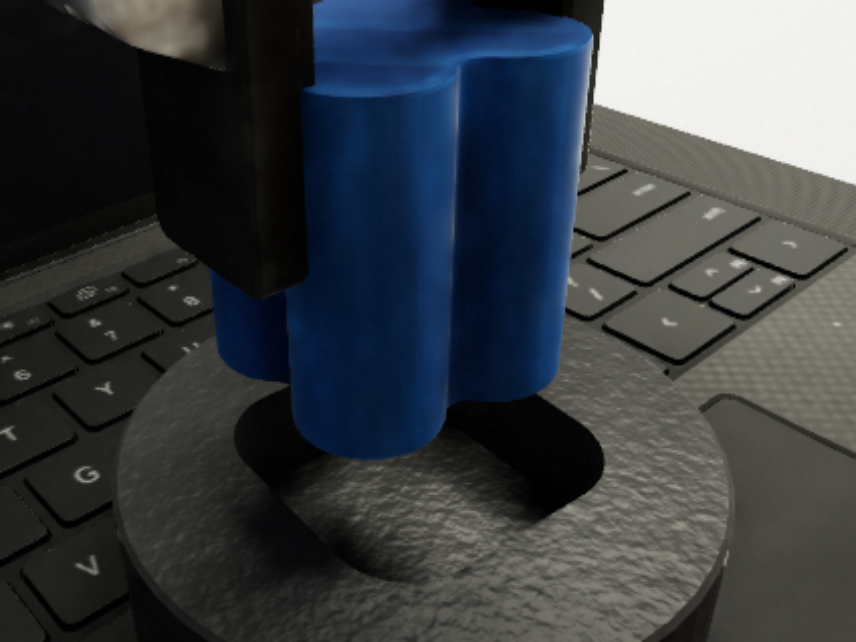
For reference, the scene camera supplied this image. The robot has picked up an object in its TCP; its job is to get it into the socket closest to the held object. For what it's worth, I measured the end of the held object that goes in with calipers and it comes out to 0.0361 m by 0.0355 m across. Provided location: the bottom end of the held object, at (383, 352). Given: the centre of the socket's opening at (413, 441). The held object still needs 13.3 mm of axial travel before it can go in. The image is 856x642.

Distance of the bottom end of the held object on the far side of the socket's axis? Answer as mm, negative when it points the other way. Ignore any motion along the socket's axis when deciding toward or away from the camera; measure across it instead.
1.3
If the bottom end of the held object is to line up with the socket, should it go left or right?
right
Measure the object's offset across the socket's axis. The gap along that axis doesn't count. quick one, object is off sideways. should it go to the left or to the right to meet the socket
to the right
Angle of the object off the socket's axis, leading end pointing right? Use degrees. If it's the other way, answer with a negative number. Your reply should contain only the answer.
0
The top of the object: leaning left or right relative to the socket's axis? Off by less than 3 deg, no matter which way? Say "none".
none
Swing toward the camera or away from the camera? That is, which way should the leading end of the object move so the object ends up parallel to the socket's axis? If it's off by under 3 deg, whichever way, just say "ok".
ok
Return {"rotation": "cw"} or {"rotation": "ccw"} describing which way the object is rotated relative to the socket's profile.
{"rotation": "cw"}
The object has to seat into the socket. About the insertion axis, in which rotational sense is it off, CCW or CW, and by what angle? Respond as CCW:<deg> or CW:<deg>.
CW:2
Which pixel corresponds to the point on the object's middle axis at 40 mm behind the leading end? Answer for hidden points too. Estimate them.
(383, 38)
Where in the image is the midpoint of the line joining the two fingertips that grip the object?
(380, 210)
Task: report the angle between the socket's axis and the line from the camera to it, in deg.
50 deg
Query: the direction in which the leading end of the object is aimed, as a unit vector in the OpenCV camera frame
[0.04, 0.86, 0.50]
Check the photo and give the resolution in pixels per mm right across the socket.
7.6
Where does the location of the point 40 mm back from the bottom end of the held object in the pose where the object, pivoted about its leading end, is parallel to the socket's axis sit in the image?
(383, 41)
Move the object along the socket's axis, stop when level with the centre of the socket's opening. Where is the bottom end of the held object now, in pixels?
(383, 434)
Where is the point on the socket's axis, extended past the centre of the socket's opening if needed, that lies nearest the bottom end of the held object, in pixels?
(415, 358)
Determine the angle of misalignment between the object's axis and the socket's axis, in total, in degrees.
1 deg
